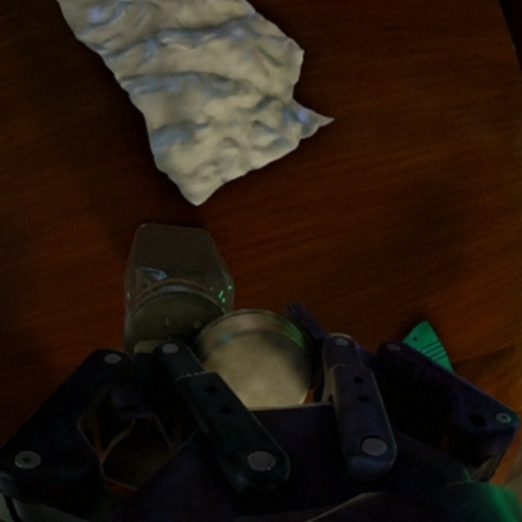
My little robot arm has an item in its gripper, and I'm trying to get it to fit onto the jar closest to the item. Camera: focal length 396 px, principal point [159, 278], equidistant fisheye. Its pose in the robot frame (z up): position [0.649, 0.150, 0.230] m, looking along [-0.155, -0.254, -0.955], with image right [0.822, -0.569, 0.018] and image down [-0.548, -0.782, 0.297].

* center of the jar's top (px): [180, 348]
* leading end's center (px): [248, 365]
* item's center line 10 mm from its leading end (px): [254, 381]
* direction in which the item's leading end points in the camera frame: [0.00, -0.38, 0.93]
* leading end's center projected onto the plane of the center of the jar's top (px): [247, 362]
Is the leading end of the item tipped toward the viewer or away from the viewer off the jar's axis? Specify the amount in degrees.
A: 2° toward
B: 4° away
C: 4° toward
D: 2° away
C
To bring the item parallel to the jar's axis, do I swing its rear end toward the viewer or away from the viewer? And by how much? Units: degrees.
toward, 4°
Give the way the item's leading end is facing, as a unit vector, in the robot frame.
[0.06, 0.06, -1.00]
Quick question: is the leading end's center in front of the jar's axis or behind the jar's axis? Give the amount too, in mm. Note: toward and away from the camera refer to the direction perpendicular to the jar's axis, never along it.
behind, 14.0 mm
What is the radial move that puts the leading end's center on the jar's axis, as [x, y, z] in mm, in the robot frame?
[-16.9, 19.6, 0.0]
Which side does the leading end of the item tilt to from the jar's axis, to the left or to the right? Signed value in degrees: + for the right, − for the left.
2
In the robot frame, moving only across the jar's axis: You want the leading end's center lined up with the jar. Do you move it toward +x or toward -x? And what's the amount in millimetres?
-x, 16.9 mm
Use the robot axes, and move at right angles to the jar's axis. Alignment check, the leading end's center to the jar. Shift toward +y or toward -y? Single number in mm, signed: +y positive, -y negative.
19.6
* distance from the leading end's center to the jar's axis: 25.9 mm
